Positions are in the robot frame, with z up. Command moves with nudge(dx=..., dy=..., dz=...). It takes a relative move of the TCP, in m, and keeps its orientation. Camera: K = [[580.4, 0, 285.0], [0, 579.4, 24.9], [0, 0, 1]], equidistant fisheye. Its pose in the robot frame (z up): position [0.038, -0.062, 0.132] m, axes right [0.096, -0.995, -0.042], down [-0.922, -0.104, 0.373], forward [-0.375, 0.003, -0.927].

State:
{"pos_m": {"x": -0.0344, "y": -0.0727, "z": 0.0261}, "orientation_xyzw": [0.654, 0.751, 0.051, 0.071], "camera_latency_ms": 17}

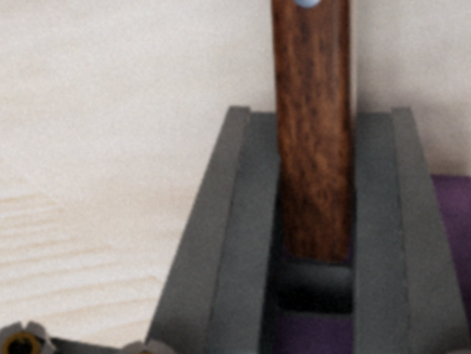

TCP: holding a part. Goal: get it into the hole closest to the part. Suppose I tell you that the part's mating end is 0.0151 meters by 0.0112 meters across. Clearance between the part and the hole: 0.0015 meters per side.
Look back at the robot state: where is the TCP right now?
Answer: {"x": -0.0344, "y": -0.0727, "z": 0.0261}

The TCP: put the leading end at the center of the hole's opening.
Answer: nudge(dx=-0.0011, dy=0.0001, dz=0.0108)
